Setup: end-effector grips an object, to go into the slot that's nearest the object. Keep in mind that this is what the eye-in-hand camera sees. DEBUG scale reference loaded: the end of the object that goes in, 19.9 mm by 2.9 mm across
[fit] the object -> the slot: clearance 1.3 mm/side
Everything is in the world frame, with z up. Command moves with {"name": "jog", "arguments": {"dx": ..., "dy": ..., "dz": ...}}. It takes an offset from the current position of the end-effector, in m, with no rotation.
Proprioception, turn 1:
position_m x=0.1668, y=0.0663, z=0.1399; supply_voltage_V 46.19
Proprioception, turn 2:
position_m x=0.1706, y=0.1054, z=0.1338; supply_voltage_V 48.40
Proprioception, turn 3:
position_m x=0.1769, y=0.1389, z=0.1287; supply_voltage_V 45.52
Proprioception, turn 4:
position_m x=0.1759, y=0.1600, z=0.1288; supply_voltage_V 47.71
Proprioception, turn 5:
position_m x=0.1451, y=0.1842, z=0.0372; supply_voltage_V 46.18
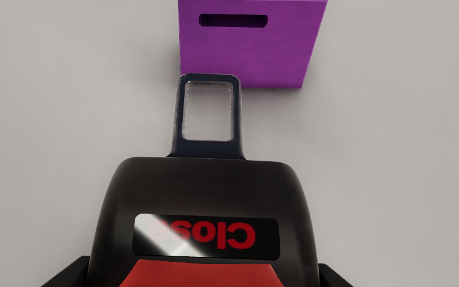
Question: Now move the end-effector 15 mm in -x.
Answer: {"name": "jog", "arguments": {"dx": -0.0150, "dy": 0.0000, "dz": 0.0000}}
